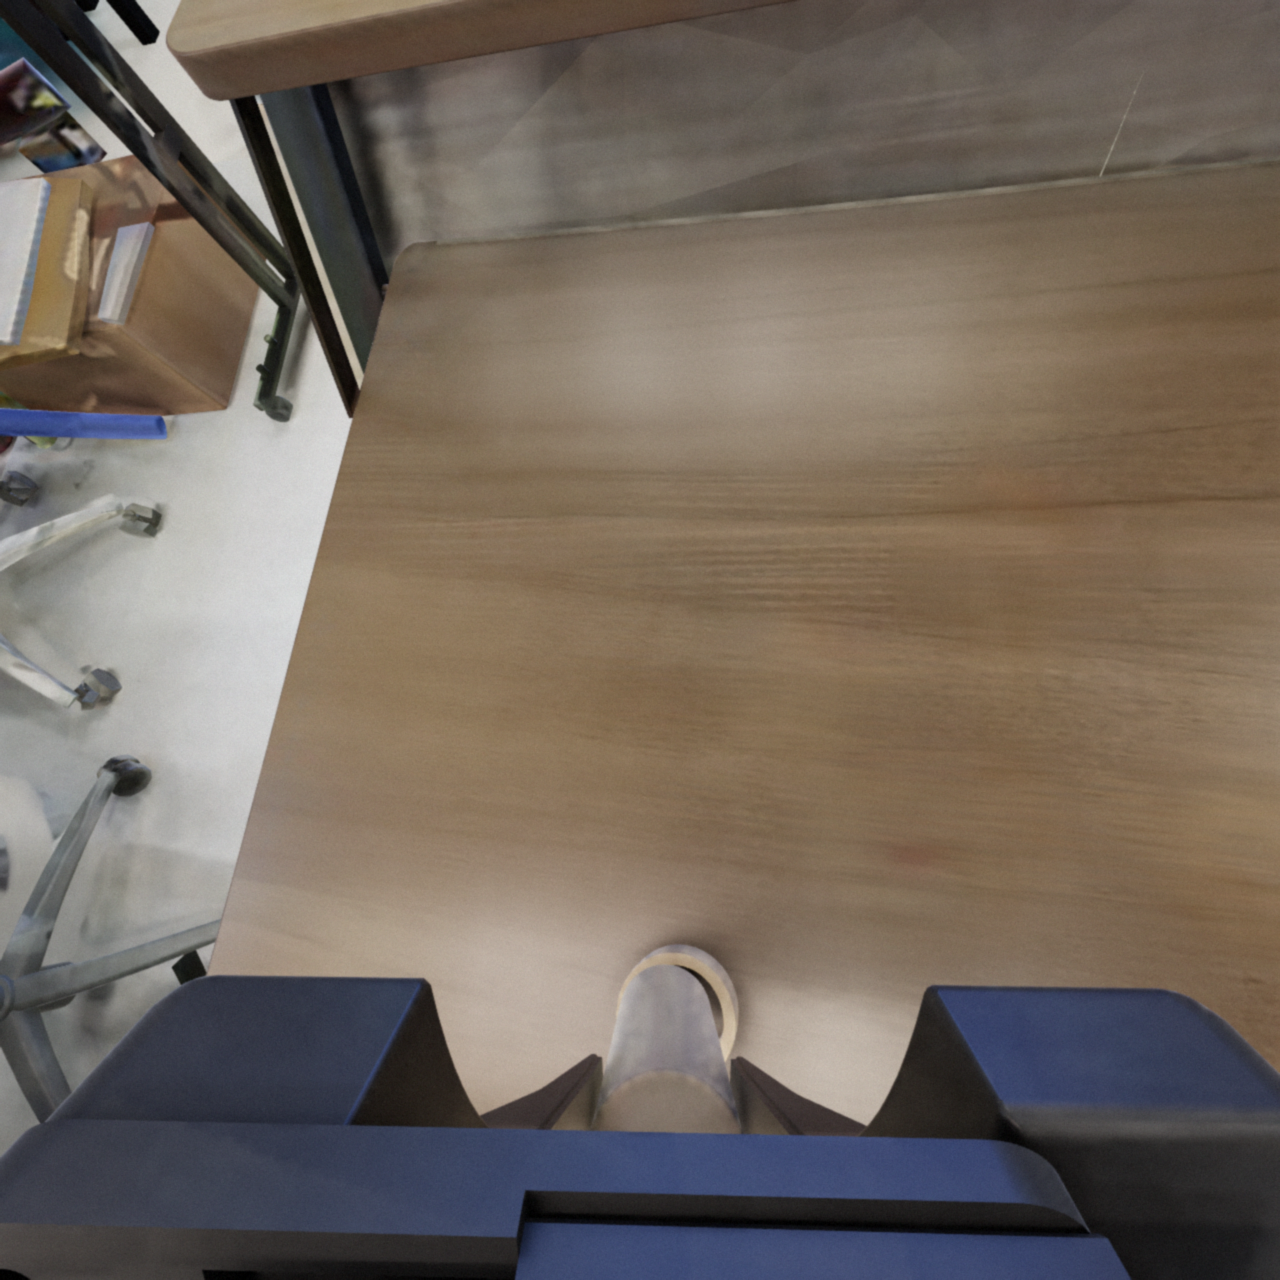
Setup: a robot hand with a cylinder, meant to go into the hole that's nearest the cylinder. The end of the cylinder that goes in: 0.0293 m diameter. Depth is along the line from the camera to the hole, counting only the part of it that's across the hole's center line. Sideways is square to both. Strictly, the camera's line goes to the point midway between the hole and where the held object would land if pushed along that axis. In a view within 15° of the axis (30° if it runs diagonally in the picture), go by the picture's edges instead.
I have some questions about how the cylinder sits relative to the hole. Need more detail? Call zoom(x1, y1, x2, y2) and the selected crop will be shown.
zoom(460, 870, 760, 1170)
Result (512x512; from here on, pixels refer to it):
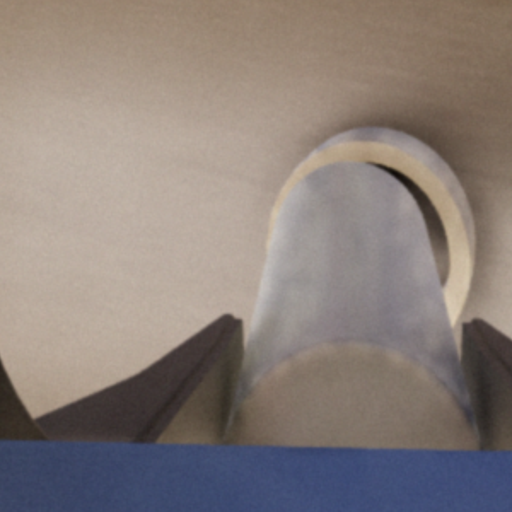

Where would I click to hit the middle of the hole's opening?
(366, 253)

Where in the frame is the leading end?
(350, 246)

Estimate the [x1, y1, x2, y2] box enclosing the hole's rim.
[286, 162, 449, 347]

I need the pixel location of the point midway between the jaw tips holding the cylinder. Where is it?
(343, 347)

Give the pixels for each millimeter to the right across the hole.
5.4

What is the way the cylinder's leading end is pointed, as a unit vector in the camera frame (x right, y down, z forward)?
[0.03, 0.27, 0.96]

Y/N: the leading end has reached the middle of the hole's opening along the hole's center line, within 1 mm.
No

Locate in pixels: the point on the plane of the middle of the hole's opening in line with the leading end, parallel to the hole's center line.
(361, 227)

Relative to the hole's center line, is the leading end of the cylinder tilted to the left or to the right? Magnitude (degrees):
Left, 9 degrees

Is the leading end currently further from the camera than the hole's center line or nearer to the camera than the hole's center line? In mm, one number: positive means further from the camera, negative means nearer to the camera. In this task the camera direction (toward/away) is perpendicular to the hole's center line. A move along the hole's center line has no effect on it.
-3.3

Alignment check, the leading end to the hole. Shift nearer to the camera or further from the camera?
Further

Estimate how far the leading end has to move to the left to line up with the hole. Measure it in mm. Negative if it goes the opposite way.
-3.2

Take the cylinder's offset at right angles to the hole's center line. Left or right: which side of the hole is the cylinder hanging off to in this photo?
left
